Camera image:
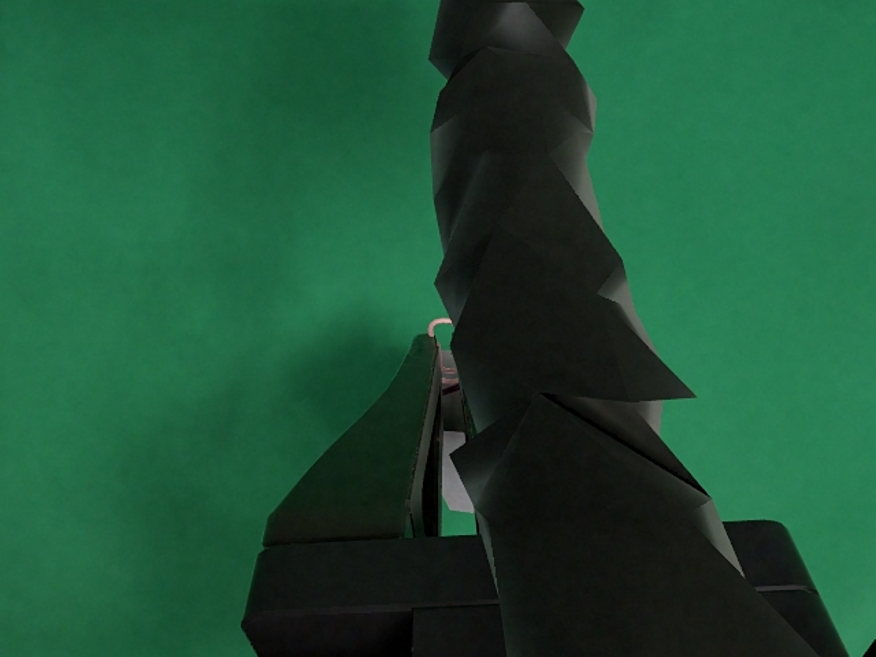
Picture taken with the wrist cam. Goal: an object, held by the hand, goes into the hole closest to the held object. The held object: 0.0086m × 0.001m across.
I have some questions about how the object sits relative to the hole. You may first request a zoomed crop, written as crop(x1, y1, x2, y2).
crop(360, 290, 500, 430)
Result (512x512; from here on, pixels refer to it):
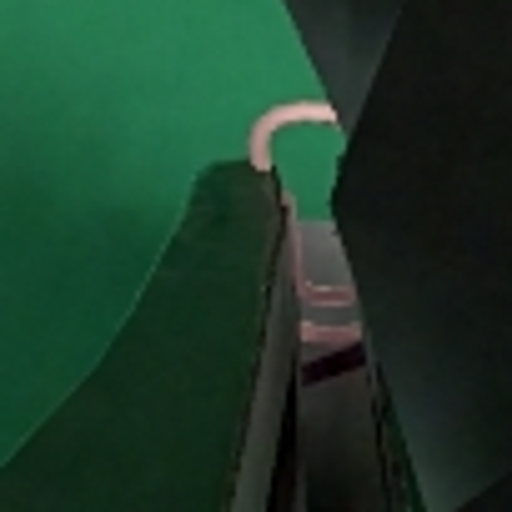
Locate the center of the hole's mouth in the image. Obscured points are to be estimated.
(344, 360)
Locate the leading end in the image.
(338, 340)
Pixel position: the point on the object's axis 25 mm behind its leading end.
(316, 136)
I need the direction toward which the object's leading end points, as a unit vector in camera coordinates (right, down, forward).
[0.07, 0.58, 0.81]
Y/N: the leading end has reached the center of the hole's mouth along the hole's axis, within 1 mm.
yes
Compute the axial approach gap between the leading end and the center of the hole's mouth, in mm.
0.6 mm
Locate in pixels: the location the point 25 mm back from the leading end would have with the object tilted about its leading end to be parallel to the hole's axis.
(233, 83)
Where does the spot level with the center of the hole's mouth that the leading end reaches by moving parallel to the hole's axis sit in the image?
(340, 345)
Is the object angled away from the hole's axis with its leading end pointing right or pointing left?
left
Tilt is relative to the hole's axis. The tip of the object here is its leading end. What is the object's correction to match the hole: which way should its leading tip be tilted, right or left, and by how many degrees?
Right, 8.2 degrees
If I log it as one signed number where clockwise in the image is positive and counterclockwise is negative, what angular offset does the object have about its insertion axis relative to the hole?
13.6°
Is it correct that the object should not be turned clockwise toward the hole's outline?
Yes
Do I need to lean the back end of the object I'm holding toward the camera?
No.
